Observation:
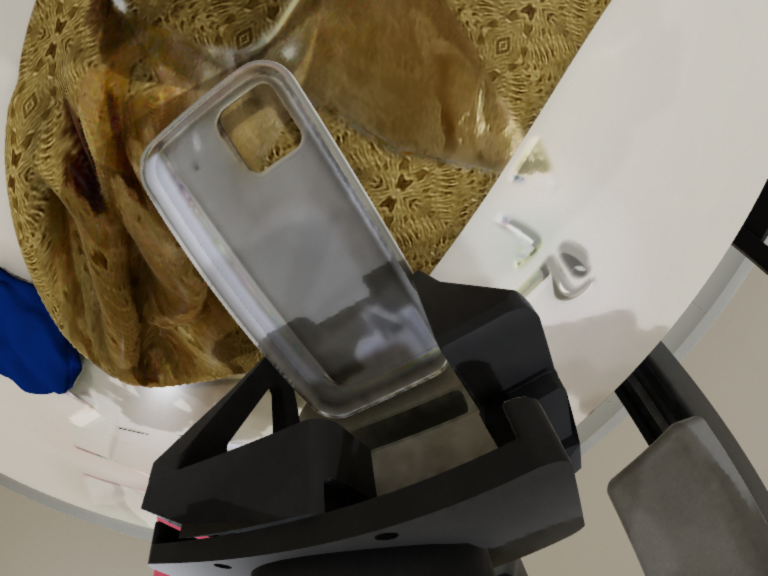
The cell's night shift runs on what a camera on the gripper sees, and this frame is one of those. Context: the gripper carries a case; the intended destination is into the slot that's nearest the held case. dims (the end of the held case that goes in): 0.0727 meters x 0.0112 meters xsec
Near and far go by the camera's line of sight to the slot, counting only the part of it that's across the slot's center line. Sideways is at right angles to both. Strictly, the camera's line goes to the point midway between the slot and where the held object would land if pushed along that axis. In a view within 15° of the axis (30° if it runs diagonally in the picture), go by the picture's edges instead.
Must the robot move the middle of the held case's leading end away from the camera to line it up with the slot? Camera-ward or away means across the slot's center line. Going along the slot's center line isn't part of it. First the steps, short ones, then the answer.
Leading end at x=392, y=391, slot at x=389, y=430
Gap along the axis ≈ 7.4 mm
Pushed straight in, it lands at x=398, y=399
Its miss has a component of 17.5 px away from the camera
Scale that way ≈ 1.68 px/mm
Offset = 17.5 / 1.68 = 10.4 mm
So: no

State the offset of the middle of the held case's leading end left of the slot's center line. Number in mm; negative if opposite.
-13.0

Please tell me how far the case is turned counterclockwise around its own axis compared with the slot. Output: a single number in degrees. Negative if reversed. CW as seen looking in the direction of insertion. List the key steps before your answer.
Across its leading end, its midline runs from x=341, y=414 to x=446, y=365
Matched to the slot, that would run from x=341, y=414 to x=446, y=365
So it's rolled about 0°
So: 0

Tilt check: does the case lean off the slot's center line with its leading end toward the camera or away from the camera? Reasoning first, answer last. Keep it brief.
If it were straight, the case would be seen about 40° from end-on
It's seen about 54° from end-on
Its rear end leans 54 - 40 = 14° away from the camera, so its leading end points toward the camera
So: toward
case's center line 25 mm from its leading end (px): x=364, y=354
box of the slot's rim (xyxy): [319, 387, 469, 466]
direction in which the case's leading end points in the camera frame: [0.50, 0.79, 0.36]
